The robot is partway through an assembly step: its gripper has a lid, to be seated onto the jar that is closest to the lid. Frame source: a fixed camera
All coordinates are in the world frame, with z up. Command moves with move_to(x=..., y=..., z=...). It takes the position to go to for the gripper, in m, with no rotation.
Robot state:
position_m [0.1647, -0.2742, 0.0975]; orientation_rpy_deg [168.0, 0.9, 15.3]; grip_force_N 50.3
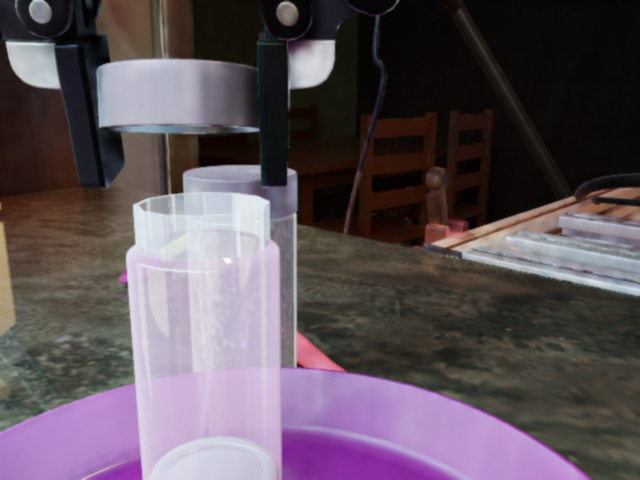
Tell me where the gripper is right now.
[0.1647, -0.2742, 0.0975]
